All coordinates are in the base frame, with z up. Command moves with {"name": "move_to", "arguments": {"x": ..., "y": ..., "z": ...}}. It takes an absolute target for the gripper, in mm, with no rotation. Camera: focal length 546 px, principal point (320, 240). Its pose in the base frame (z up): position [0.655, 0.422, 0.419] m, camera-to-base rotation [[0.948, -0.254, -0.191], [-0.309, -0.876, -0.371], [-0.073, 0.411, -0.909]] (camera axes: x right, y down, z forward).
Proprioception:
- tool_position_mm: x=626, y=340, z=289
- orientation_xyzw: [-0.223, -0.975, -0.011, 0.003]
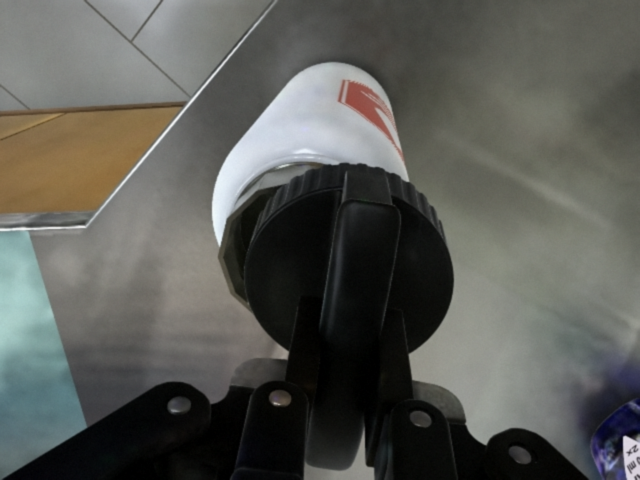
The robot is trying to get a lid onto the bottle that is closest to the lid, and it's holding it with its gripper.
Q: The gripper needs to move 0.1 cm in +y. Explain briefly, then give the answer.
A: Now at x=626, y=340, z=289
Move by x=0, y=1, z=0
x: 626 + 0 = 626
y: 340 + 1 = 341
z: 289 + 0 = 289
Answer: {"name": "move_to", "arguments": {"x": 626, "y": 341, "z": 289}}
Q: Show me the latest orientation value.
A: [-0.223, -0.975, -0.011, 0.003]
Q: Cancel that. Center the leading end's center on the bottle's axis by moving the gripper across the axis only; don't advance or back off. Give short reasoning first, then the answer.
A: Now at x=626, y=340, z=289
Move by x=-18, y=0, z=0
x: 626 - 18 = 608
y: 340 + 0 = 340
z: 289 + 0 = 289
Answer: {"name": "move_to", "arguments": {"x": 608, "y": 340, "z": 289}}
